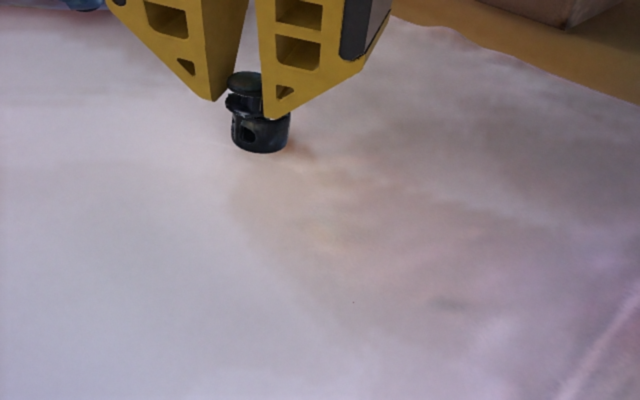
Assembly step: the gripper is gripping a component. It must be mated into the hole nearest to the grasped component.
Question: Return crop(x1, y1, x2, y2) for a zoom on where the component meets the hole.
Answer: crop(190, 10, 330, 150)
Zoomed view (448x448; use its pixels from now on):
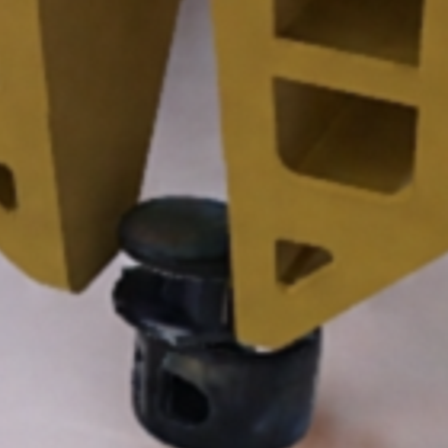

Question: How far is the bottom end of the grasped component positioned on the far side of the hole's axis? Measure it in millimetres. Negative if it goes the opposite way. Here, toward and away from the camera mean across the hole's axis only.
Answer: -1.3

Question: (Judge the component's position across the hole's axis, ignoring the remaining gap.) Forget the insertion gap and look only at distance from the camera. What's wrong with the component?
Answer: Too close to the camera.

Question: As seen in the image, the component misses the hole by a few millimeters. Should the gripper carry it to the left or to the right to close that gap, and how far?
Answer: To the right, 3.8 mm

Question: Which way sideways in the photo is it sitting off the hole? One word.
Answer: left

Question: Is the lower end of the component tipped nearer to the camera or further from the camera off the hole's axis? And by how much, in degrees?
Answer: Further, 1.5°

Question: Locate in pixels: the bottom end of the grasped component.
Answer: (187, 307)

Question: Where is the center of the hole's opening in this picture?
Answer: (231, 315)

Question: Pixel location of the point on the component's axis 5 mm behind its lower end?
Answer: (192, 255)

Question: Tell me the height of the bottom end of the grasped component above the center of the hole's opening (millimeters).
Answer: 1.0 mm

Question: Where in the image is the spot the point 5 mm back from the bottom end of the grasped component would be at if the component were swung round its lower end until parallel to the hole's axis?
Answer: (192, 255)

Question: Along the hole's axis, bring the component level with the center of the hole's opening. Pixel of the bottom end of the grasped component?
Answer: (187, 317)
